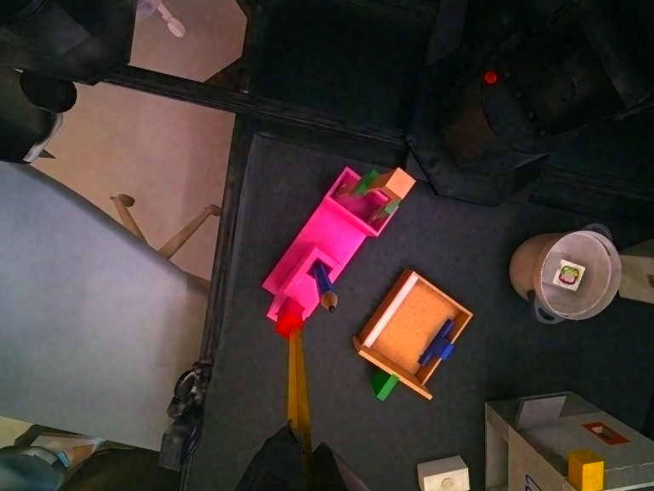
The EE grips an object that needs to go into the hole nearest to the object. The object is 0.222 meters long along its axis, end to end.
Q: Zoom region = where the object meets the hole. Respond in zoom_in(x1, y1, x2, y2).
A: zoom_in(250, 250, 350, 350)
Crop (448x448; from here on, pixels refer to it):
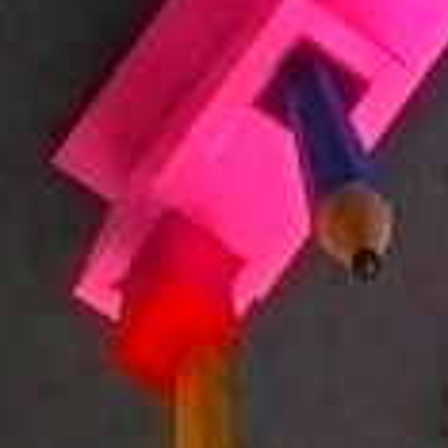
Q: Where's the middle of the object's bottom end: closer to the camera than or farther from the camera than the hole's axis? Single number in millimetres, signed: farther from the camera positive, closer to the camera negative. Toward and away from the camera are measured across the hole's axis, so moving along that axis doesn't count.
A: -6
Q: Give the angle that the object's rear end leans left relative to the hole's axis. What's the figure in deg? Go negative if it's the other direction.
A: -2.5
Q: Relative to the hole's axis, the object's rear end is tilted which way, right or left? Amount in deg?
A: Right, 2.5°
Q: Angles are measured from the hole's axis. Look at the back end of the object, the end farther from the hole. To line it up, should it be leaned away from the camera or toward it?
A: Away
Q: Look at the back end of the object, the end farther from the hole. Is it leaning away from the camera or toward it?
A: Toward it
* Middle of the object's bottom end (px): [178, 252]
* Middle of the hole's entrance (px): [179, 272]
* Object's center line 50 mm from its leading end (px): [175, 324]
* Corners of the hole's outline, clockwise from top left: [167, 206], [248, 260], [191, 338], [110, 285]
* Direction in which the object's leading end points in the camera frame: [-0.15, 0.02, 0.99]
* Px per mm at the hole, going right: 4.5
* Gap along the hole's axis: 4 mm
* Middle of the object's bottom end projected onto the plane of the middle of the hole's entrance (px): [179, 245]
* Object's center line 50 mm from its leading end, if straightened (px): [157, 348]
